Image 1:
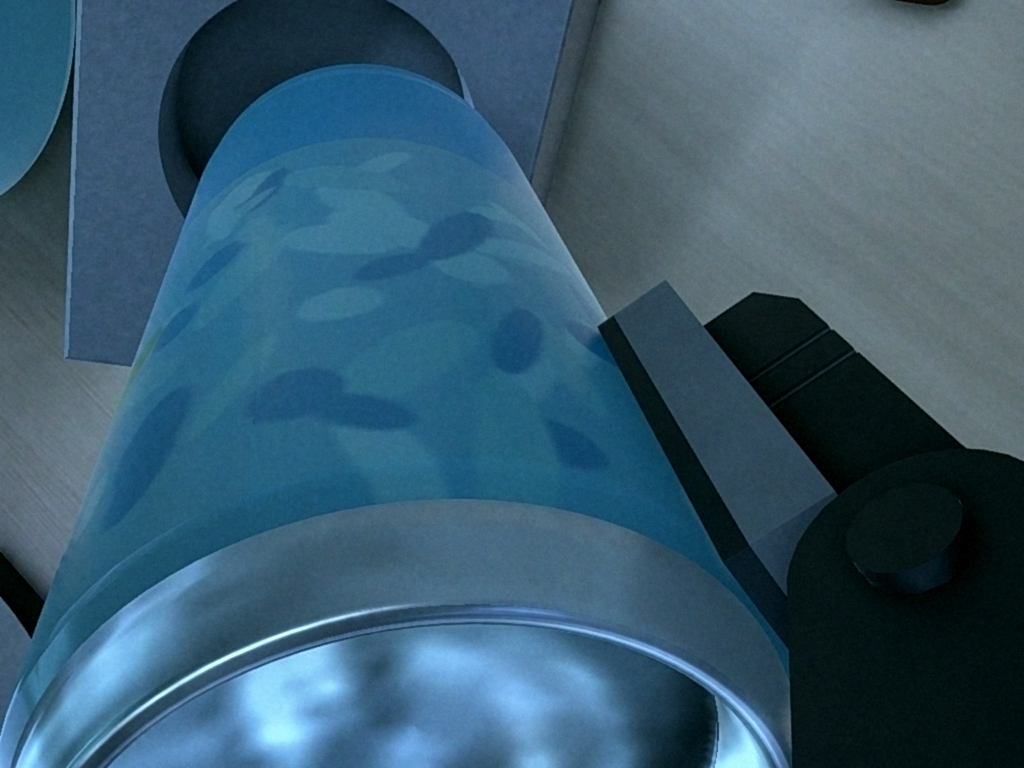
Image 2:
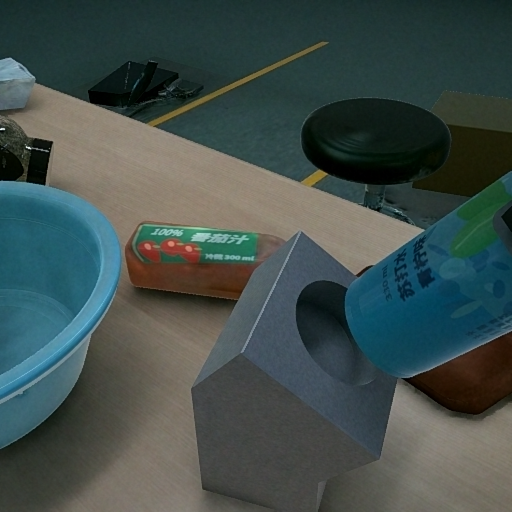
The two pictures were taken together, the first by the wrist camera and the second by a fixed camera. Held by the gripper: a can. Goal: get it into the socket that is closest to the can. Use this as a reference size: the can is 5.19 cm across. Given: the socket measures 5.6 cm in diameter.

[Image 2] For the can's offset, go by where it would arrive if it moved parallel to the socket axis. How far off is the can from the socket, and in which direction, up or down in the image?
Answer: 9 mm down
